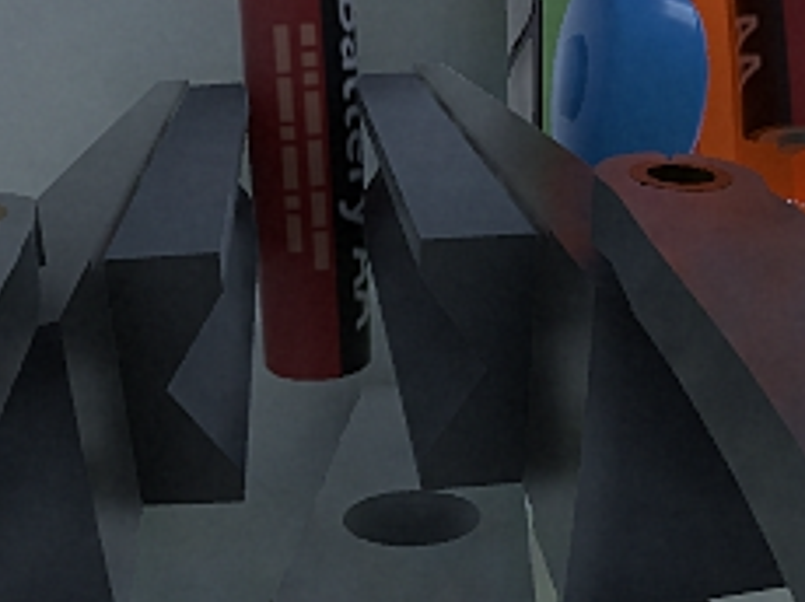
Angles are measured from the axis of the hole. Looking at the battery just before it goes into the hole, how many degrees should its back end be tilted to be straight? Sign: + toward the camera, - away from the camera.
-4°

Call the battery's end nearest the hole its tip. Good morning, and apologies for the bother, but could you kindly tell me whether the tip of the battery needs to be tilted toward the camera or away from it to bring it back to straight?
Toward

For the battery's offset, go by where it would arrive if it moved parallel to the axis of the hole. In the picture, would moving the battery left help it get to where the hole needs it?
No

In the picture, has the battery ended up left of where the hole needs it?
Yes

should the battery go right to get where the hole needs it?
yes
